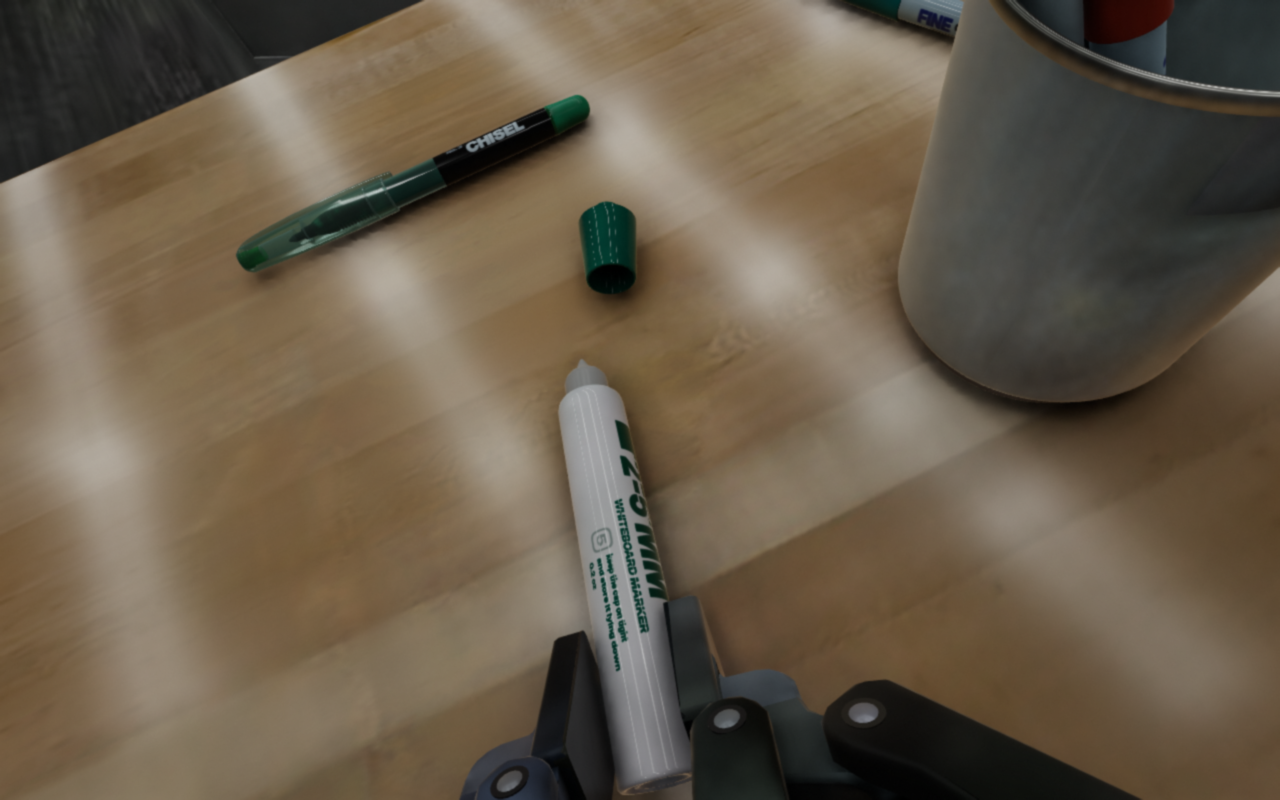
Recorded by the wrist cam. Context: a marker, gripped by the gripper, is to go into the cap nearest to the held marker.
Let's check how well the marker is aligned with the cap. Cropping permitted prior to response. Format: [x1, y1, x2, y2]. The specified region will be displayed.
[430, 180, 810, 560]
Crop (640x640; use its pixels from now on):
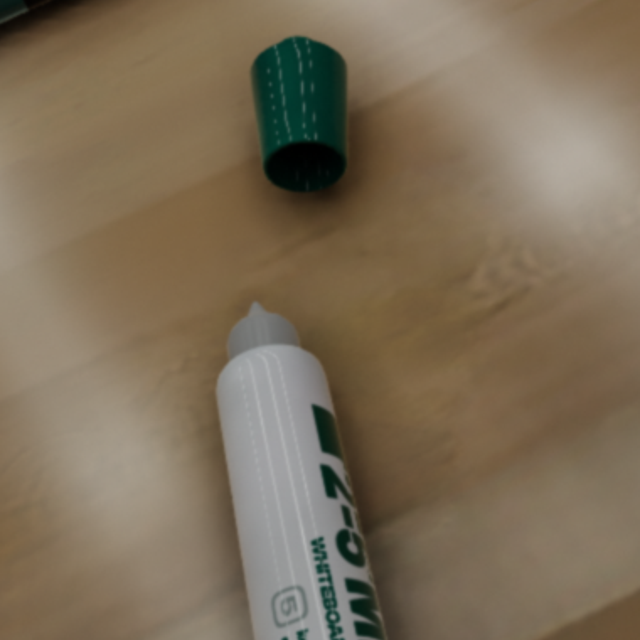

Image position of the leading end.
[255, 304]

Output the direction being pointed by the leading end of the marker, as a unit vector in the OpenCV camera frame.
[-0.20, -0.79, 0.59]

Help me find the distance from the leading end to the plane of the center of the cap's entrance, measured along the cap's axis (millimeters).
26.3 mm

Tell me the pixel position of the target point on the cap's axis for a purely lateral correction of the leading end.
[314, 293]

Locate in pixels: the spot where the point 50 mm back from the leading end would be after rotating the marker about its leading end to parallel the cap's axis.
[267, 594]

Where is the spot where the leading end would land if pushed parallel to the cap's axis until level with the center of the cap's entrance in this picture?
[250, 178]

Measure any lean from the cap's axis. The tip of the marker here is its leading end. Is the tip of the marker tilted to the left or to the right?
The tip is tilted to the left.

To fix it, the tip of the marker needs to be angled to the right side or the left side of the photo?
It needs to be angled to the right side.

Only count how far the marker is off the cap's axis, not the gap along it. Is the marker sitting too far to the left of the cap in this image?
Yes

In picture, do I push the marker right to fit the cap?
Yes

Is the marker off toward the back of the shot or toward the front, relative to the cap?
Toward the back

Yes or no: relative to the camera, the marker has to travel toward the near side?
Yes

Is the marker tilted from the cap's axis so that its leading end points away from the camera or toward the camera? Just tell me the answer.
Away

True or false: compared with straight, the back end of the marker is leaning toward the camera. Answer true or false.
true
